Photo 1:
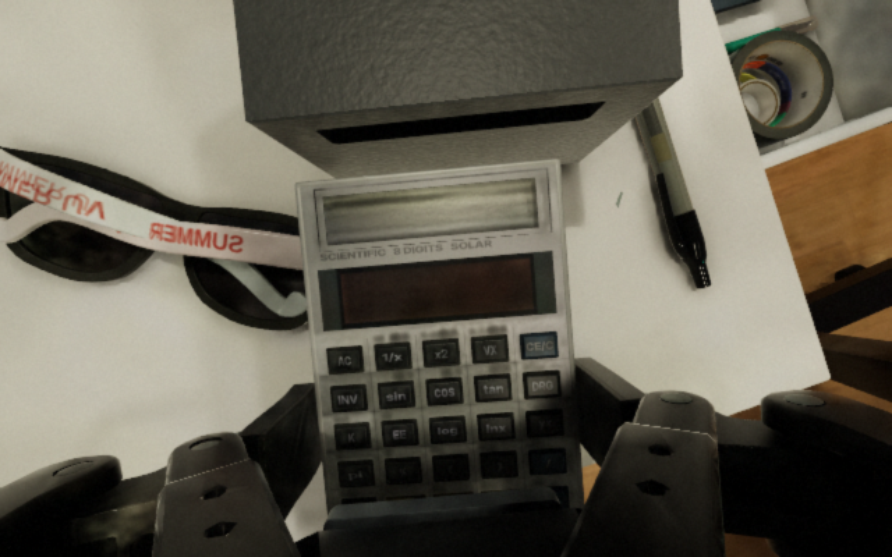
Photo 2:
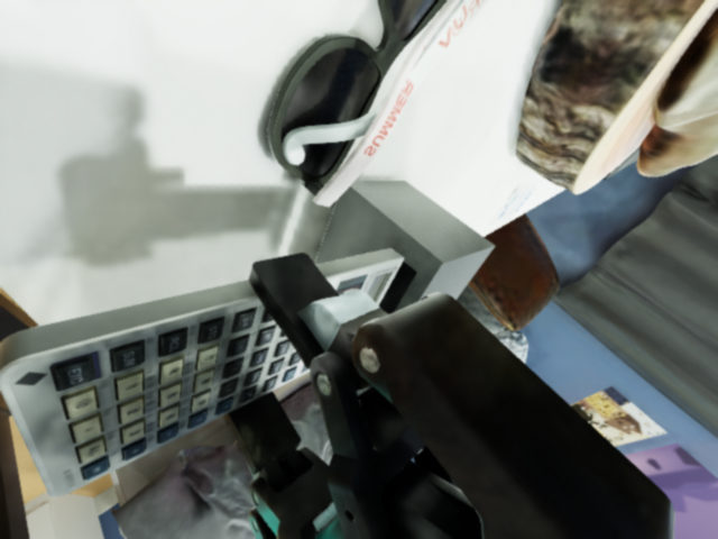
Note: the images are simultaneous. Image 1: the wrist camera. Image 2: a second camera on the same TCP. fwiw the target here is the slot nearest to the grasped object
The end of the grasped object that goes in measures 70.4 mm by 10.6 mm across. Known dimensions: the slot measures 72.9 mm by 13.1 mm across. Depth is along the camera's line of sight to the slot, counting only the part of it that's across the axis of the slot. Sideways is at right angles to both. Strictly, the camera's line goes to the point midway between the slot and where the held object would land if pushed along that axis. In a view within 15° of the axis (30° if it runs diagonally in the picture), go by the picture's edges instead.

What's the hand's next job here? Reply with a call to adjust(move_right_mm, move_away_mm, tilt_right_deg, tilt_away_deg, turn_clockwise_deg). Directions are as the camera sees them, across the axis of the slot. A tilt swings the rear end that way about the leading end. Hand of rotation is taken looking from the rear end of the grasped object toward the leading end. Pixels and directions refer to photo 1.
adjust(9.7, -3.0, 0, 0, 0)
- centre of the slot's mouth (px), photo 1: x=458, y=124
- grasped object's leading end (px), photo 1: x=427, y=173
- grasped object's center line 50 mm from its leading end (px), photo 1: x=442, y=354
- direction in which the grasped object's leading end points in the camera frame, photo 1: [-0.08, -1.00, -0.04]
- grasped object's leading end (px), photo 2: x=371, y=302
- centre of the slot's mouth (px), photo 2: x=381, y=312
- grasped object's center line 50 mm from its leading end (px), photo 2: x=295, y=332
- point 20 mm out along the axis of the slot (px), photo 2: x=357, y=322
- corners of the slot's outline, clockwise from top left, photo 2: x=399, y=256, x=417, y=272, x=365, y=359, x=353, y=343
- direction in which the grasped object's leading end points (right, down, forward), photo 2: [0.69, -0.19, 0.70]
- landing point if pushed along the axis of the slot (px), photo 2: x=384, y=297
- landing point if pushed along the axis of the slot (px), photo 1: x=423, y=131
